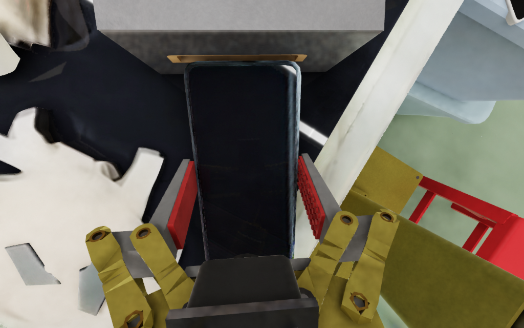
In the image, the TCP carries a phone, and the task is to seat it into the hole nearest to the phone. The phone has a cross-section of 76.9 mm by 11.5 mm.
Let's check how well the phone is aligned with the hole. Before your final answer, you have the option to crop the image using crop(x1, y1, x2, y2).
crop(90, 0, 410, 320)
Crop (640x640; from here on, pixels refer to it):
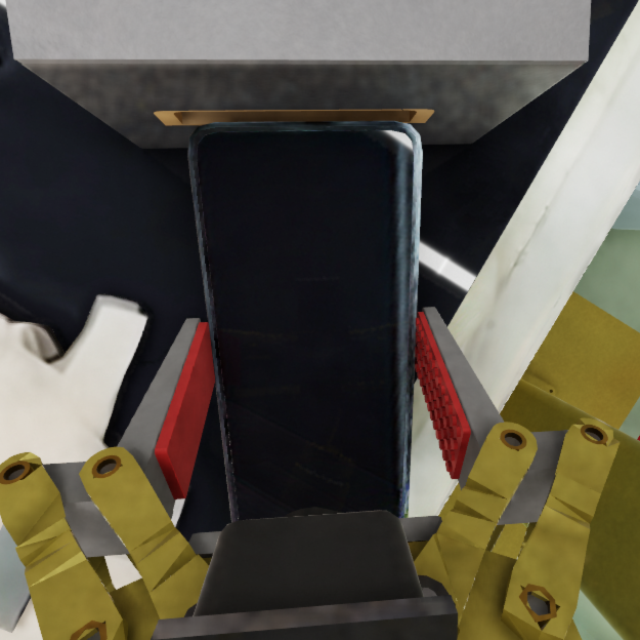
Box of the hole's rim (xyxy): [171, 110, 418, 124]
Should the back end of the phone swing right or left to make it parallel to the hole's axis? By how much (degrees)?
0°
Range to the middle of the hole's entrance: 15.7 cm
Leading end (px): [305, 123]
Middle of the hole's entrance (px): [298, 117]
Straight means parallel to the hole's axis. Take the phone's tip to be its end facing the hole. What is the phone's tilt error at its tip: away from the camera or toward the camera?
The tip is off by 5° toward the camera.
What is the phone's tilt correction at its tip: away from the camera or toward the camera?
The tip needs 5° away from the camera.
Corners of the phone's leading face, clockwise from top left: [194, 121], [411, 117], [404, 125], [204, 128]
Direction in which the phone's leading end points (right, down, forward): [-0.03, -0.97, -0.24]
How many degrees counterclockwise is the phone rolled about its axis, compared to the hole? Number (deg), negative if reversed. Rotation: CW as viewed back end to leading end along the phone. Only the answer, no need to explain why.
+2
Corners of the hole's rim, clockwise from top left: [171, 111], [418, 110], [409, 122], [182, 124]
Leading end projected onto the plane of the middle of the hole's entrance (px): [304, 117]
